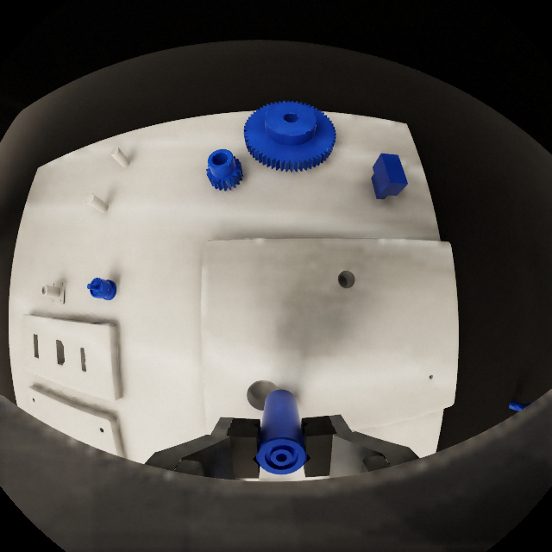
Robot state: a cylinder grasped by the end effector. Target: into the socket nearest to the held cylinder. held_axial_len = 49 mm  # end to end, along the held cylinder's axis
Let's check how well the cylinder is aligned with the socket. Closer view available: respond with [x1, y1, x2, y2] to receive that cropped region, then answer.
[180, 340, 320, 480]
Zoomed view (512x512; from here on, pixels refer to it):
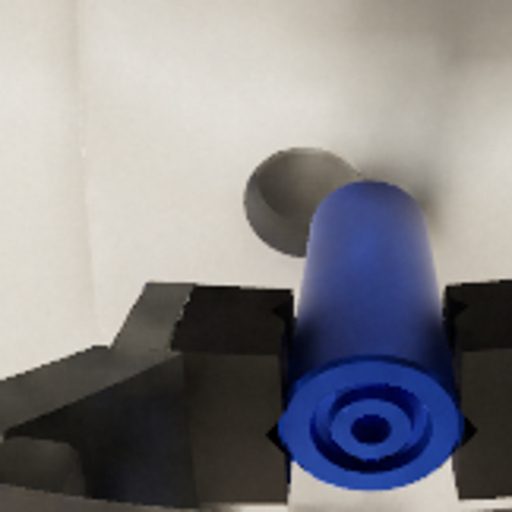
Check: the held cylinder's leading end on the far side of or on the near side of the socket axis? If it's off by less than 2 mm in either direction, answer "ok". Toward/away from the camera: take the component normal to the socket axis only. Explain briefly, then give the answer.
Leading end at (369, 231), socket at (305, 203)
Gap along the axis ≈ 0.3 mm
Pushed straight in, it lands at (369, 231)
Its miss has a component of 23.8 px to the far side
Scale that way ≈ 6.48 px/mm
Offset = 23.8 / 6.48 = 3.7 mm
=> far side
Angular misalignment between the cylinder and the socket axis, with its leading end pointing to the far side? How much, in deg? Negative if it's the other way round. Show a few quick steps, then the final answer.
Leading end at (369, 231)
30 mm back along its center line: (370, 331)
If it were straight, that would be at (373, 328)
The difference has a component of 4.0 px to the far side
At about 7.78 px/mm, that's 4.0 / 7.78 = 0.5 mm
Its tail end leans asin(0.5 / 30) = 1° that way, so its leading end points to the near side
=> -1
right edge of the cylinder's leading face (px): (427, 233)
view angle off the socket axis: 20°
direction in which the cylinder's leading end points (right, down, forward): [0.02, 0.14, 0.99]
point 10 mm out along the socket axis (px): (300, 228)
